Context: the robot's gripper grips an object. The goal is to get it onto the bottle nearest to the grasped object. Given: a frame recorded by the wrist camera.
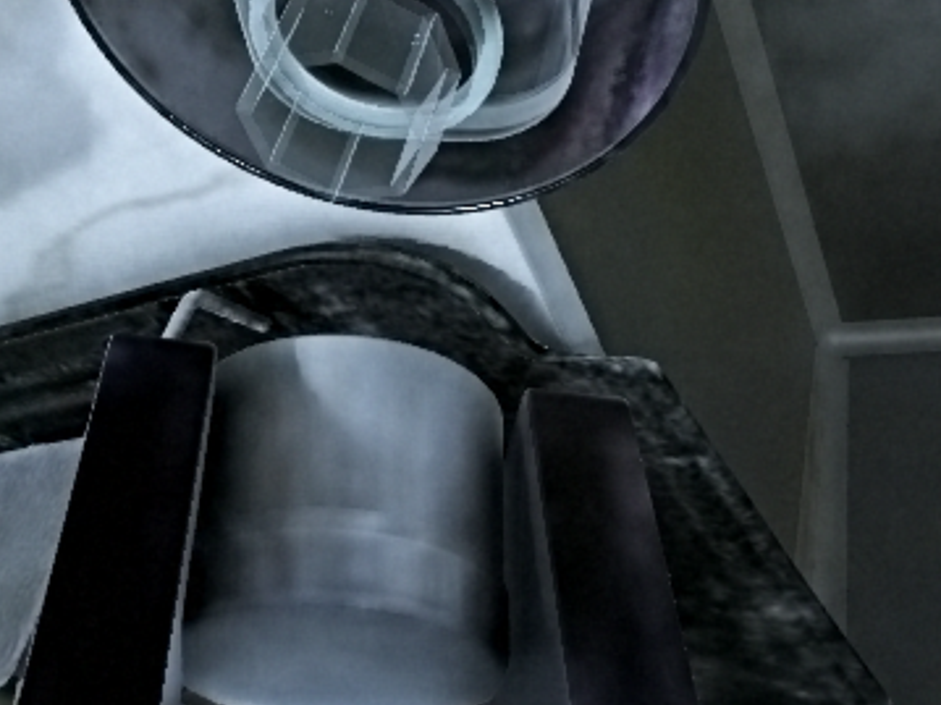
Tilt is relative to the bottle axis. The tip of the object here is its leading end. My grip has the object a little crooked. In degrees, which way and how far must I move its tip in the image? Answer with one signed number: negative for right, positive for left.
-14°
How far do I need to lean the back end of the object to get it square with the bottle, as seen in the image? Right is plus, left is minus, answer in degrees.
-14°
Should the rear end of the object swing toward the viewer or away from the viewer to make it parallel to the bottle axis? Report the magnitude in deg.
toward, 2 deg
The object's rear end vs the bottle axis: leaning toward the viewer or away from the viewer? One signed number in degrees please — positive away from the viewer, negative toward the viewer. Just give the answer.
+2
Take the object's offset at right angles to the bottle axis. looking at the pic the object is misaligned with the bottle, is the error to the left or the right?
to the right
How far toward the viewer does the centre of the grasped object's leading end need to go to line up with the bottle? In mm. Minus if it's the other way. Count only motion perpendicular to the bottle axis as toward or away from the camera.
+1
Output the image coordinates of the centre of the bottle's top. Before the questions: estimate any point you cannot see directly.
(334, 130)
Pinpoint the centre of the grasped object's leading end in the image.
(345, 417)
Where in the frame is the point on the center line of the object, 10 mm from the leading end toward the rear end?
(338, 544)
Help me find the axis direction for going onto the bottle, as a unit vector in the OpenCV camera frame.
[0.29, -0.69, 0.66]
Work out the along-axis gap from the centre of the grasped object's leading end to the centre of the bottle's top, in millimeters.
27 mm
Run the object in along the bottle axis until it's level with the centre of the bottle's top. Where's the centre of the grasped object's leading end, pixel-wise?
(427, 170)
